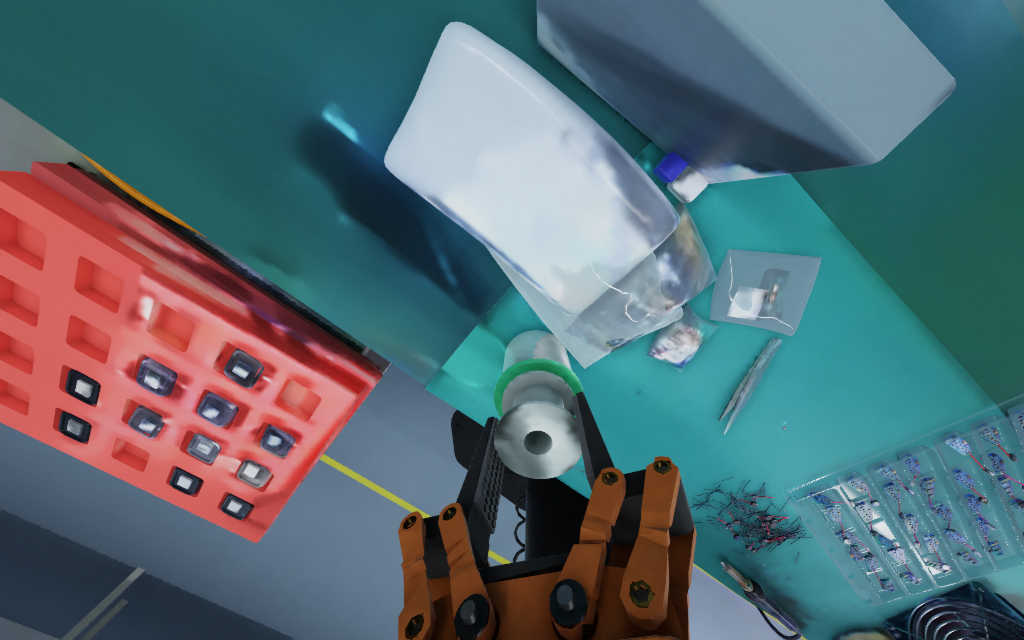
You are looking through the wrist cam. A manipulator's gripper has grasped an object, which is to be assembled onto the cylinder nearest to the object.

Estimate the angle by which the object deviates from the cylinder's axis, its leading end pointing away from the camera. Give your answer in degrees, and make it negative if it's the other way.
6
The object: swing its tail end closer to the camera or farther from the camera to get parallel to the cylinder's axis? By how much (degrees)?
6° farther
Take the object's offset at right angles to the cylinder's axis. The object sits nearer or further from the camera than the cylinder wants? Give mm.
Nearer, 5.3 mm.
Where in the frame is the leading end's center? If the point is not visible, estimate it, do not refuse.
(538, 403)
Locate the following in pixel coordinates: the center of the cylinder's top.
(538, 400)
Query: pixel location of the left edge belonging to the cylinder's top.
(493, 401)
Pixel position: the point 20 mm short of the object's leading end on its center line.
(538, 421)
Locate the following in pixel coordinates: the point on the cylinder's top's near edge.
(537, 361)
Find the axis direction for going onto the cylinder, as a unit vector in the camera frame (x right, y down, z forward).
[0.06, -0.37, 0.93]
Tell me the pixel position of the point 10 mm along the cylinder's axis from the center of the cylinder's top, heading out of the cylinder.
(538, 410)
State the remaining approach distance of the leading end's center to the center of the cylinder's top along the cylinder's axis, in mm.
10.0 mm
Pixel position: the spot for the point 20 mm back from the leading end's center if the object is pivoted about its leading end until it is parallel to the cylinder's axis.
(538, 424)
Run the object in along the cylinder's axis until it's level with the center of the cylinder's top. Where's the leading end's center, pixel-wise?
(538, 394)
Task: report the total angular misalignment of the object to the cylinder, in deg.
6
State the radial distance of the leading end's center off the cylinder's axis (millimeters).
5.3
